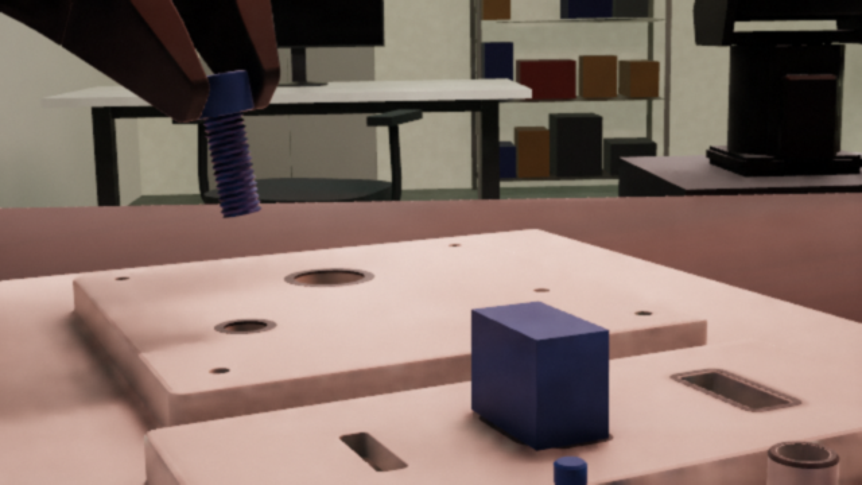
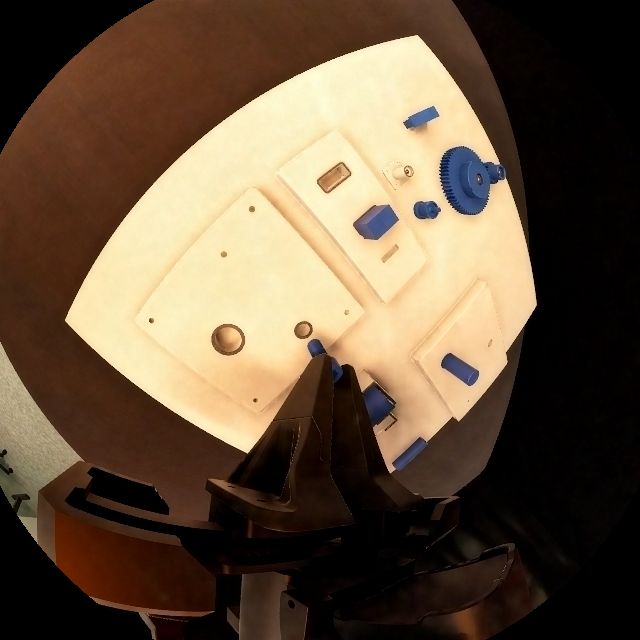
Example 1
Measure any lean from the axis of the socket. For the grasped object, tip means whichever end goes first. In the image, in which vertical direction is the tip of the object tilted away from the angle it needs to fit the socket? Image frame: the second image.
Up
